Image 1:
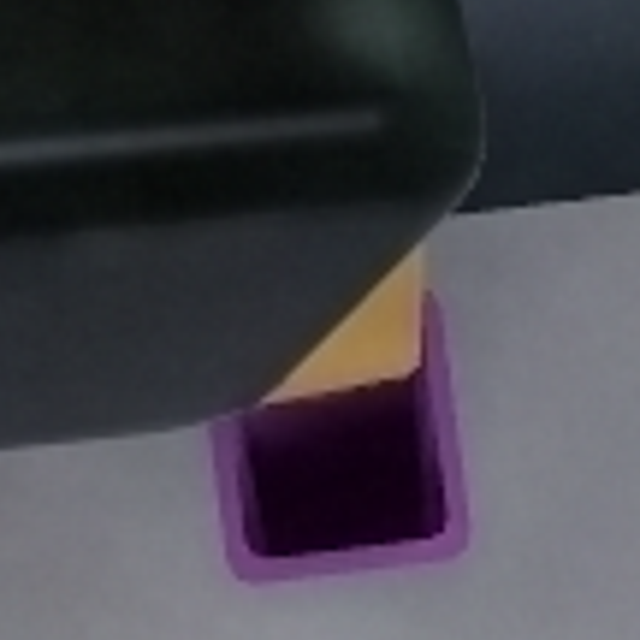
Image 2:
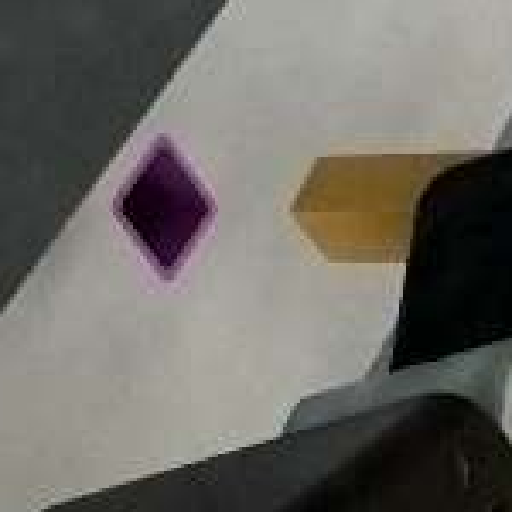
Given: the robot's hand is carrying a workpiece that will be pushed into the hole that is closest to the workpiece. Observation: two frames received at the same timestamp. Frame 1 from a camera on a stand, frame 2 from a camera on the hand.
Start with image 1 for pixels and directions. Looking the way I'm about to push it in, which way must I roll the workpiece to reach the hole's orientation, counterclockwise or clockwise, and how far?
Clockwise, 4.6°.
